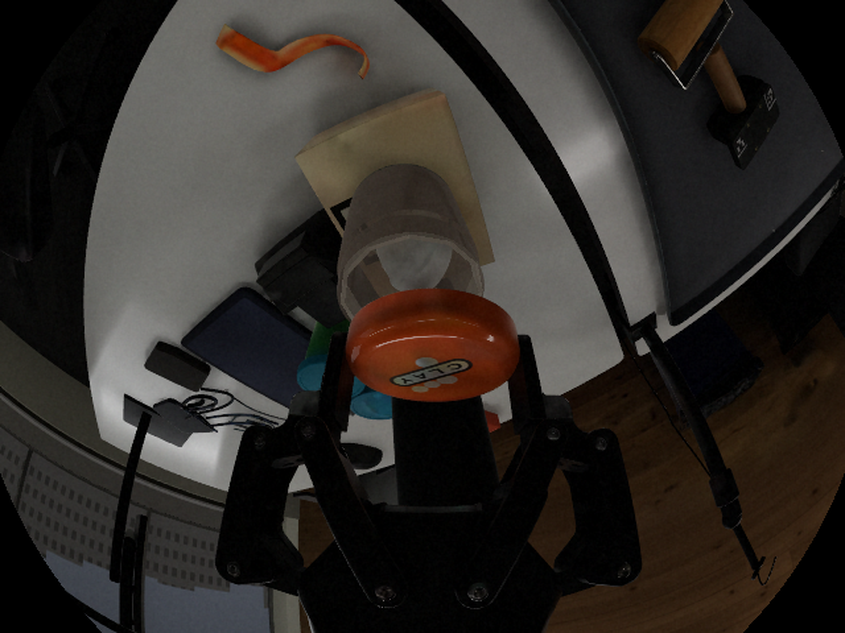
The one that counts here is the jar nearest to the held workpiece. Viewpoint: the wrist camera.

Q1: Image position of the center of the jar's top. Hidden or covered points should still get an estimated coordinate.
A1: (412, 297)
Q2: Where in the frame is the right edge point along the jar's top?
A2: (483, 288)
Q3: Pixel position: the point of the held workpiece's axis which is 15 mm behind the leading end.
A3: (432, 374)
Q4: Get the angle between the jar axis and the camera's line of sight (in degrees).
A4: 42 degrees
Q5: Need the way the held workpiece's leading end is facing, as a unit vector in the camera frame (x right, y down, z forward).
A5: [0.03, -0.81, 0.59]
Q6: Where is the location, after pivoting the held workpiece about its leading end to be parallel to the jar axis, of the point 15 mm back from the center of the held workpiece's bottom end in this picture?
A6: (437, 371)
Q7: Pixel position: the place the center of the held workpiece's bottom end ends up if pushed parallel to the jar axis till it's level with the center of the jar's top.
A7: (427, 311)
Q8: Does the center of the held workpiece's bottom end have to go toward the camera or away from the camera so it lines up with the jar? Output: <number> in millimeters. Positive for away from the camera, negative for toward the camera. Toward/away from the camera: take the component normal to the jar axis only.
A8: -10.1
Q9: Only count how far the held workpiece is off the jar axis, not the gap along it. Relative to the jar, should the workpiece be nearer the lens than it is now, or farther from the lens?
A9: Nearer
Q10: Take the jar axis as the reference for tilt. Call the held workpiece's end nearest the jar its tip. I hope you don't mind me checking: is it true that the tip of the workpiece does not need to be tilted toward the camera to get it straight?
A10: Yes
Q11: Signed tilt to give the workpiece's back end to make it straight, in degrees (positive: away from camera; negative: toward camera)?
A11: -8°
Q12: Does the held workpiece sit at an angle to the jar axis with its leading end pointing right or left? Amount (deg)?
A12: right, 8 degrees
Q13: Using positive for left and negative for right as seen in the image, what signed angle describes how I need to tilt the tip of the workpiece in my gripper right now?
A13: 8°
